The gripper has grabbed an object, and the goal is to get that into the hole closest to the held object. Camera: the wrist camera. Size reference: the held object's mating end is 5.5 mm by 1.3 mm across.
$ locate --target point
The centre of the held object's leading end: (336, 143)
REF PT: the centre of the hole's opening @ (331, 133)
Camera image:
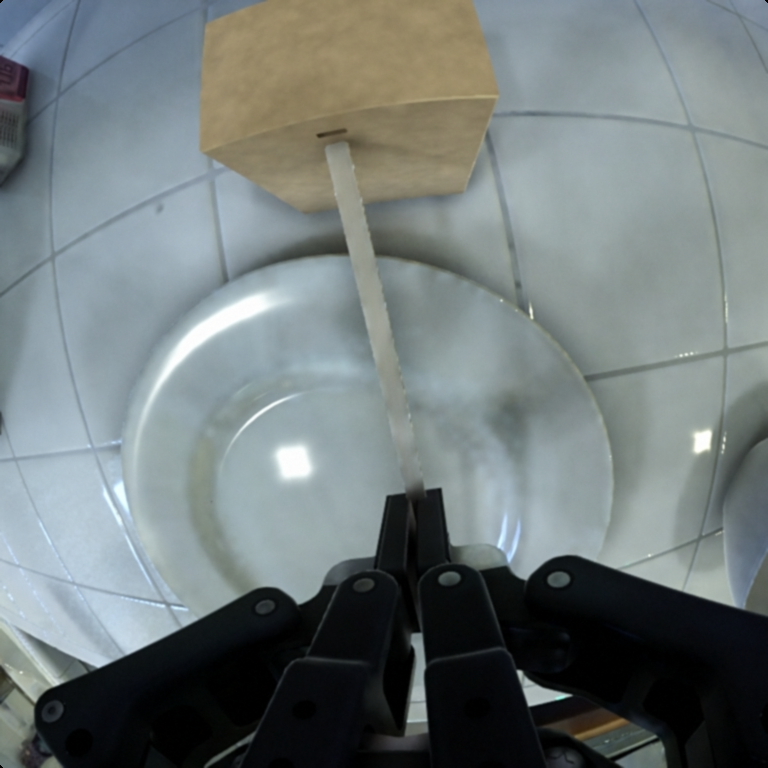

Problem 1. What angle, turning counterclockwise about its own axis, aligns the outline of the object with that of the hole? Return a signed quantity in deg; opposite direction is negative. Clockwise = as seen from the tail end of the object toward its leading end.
-1.3

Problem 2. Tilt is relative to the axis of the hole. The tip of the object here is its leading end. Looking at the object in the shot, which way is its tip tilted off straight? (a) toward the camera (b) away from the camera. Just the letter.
a

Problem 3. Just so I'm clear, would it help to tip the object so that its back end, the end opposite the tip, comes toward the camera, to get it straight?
Yes

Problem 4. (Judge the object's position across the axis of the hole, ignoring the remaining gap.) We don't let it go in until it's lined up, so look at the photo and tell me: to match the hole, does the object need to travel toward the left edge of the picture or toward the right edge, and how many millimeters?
Toward the left edge, 0.6 mm

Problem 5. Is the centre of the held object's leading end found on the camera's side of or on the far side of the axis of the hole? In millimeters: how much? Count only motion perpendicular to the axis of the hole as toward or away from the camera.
far side, 4.3 mm

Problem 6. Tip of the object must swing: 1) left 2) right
2

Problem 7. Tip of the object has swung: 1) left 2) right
1

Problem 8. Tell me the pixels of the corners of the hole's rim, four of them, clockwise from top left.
(315, 134), (346, 128), (348, 132), (318, 138)

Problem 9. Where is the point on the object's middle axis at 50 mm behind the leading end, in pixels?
(384, 356)

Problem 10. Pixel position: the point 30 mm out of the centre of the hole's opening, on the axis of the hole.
(346, 267)

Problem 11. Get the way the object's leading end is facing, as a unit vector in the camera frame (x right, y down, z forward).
[-0.21, -0.92, -0.32]

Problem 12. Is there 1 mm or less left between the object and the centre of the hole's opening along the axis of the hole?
yes

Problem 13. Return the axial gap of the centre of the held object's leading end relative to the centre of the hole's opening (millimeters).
0.8 mm

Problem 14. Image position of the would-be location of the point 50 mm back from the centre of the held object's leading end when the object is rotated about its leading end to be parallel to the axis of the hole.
(361, 365)

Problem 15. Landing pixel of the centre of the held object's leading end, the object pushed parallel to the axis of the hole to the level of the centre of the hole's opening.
(335, 141)
